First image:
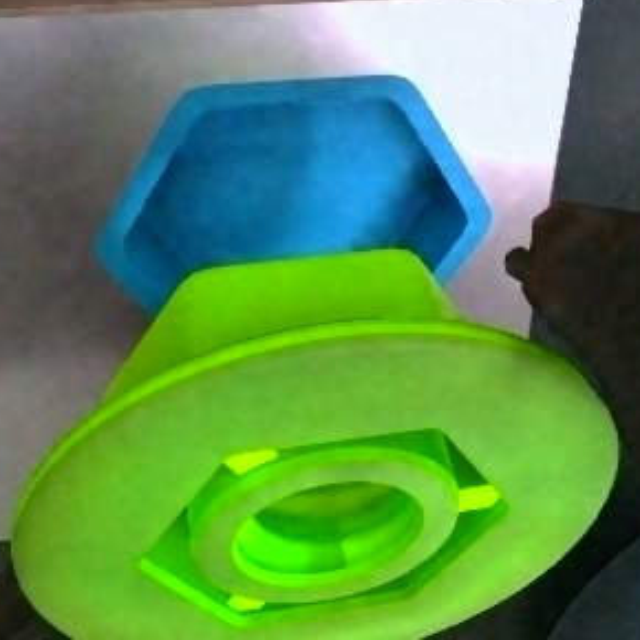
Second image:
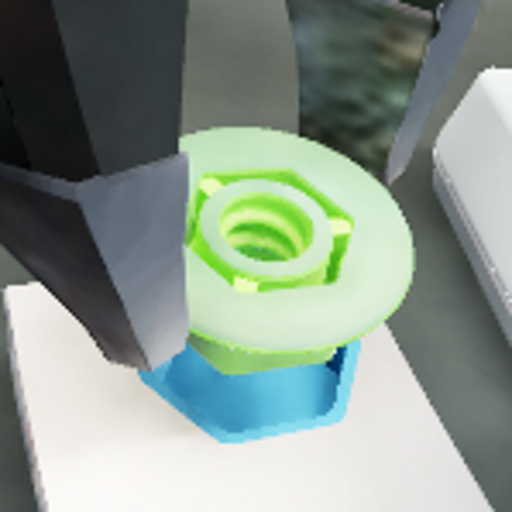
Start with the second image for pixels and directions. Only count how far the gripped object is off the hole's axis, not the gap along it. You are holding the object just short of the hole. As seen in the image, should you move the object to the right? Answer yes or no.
Yes
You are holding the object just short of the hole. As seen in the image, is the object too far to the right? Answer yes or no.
No
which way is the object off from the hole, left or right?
left
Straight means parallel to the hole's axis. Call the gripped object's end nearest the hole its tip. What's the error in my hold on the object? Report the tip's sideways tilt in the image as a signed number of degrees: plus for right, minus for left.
-4°
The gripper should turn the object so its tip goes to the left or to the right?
So the tip goes to the right.
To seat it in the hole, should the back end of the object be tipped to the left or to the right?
left
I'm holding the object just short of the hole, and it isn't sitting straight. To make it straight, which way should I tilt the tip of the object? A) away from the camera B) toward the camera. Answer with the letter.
B
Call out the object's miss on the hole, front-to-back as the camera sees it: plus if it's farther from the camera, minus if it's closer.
-2 mm
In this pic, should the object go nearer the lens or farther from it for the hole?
Farther
